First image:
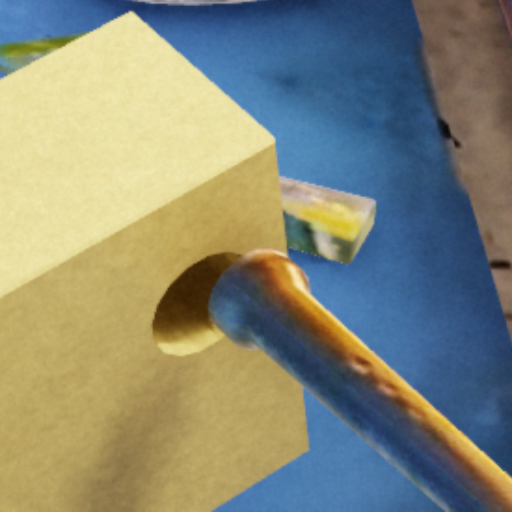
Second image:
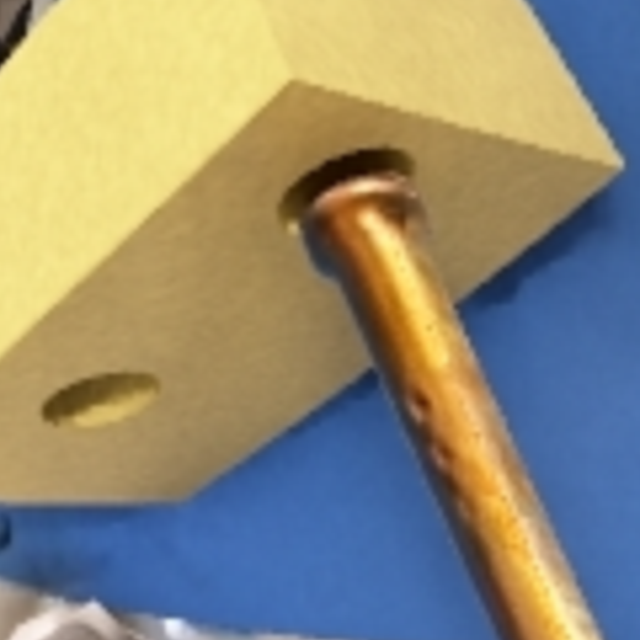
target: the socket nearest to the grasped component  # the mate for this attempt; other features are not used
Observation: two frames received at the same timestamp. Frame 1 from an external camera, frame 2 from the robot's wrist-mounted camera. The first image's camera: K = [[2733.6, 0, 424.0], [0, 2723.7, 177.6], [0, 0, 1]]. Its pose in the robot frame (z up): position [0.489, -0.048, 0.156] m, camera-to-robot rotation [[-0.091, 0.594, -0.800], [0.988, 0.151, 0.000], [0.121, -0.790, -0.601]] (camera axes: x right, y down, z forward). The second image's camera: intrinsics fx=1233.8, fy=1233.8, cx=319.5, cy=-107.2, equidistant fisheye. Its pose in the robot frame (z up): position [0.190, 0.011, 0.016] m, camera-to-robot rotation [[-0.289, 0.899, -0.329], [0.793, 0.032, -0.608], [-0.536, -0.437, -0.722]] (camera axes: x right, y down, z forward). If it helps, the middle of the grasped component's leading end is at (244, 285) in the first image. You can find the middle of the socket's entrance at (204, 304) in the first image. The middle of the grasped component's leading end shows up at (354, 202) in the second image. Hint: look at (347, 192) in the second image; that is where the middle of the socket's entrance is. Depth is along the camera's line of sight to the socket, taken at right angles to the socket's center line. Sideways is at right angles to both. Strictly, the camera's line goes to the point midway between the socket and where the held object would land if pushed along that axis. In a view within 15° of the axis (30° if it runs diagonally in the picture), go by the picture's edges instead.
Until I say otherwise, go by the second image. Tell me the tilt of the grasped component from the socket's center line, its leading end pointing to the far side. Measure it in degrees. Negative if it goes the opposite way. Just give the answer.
2

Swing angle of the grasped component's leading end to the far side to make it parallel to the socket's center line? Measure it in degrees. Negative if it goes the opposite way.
-2

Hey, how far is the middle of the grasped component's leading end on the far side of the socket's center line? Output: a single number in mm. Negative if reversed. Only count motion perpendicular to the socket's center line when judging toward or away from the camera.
-7.0

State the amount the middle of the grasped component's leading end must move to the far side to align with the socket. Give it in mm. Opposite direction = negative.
7.0

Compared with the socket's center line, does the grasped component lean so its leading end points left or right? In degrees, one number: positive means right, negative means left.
1
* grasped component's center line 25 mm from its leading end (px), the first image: (346, 376)
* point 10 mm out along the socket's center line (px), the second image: (376, 257)
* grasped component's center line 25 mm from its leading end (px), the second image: (432, 381)
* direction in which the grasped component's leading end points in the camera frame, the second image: [-0.33, -0.65, 0.68]
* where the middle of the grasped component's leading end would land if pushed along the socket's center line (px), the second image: (338, 167)
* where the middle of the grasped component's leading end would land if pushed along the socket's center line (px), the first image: (223, 265)

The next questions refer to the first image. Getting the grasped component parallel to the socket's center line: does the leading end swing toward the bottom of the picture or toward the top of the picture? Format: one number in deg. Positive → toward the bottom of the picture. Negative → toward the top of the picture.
-1
